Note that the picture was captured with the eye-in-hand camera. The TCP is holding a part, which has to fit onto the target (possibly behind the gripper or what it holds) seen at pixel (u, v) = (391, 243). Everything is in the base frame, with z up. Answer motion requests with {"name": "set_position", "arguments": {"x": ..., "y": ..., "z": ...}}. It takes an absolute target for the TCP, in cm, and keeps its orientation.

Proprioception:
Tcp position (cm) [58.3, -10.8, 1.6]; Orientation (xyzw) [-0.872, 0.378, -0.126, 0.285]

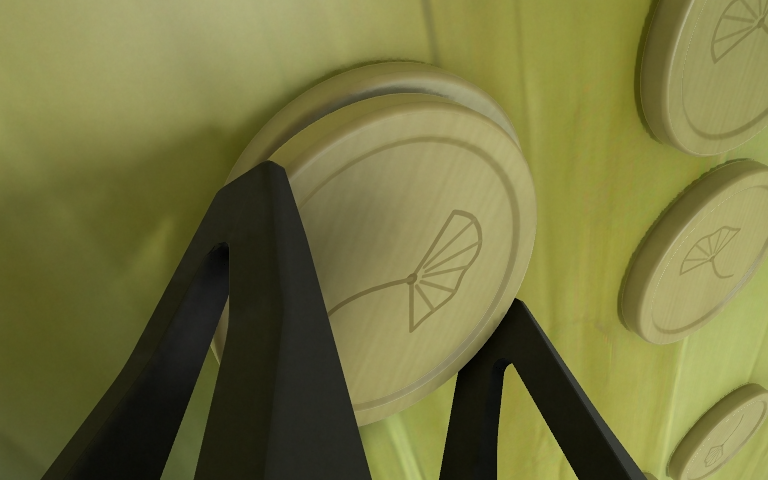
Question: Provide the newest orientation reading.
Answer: [-0.872, 0.378, -0.126, 0.285]
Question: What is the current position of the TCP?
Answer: [58.3, -10.8, 1.6]
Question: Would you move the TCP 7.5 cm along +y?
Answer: {"name": "set_position", "arguments": {"x": 58.3, "y": -3.3, "z": 1.6}}
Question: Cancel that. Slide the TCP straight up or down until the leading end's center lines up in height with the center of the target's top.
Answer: {"name": "set_position", "arguments": {"x": 58.3, "y": -10.8, "z": 1.3}}
